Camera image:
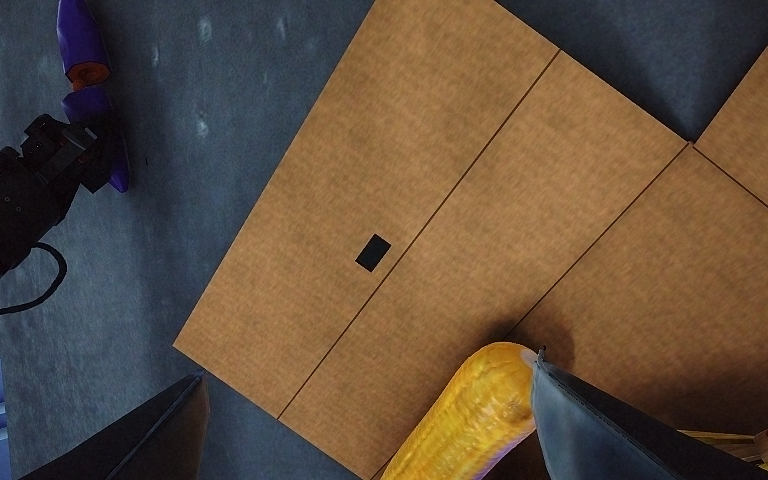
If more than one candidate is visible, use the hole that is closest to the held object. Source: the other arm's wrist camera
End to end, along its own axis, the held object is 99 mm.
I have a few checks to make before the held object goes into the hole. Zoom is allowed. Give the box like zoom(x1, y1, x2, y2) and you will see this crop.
zoom(30, 50, 130, 150)
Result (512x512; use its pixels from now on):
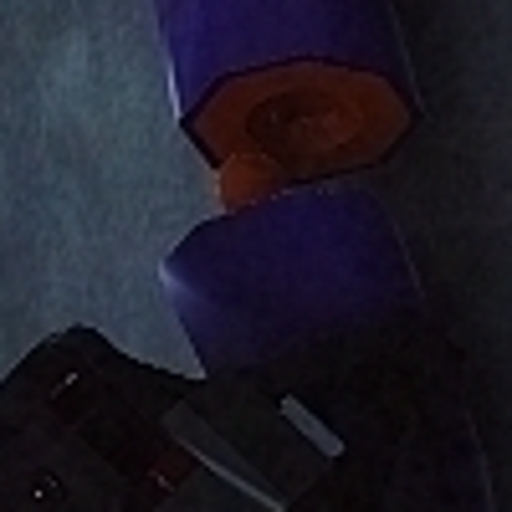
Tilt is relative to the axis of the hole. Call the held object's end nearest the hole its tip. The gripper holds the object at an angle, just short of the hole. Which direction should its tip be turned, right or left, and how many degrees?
Right, 8.6 degrees
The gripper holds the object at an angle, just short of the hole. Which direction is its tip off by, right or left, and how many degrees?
Left, 8.6 degrees
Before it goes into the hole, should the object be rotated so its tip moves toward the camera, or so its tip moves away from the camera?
It should be rotated so its tip moves away from the camera.
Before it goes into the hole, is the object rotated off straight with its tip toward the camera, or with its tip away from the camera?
It's rotated with its tip toward the camera.
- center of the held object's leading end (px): (240, 158)
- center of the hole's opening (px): (303, 120)
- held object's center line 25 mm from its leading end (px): (302, 300)
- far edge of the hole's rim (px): (310, 150)
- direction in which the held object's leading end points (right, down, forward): [-0.41, -0.91, 0.04]
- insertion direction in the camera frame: [-0.32, -0.92, 0.24]
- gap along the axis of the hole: 3.3 mm
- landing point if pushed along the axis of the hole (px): (236, 140)
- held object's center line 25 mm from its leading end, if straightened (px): (274, 294)
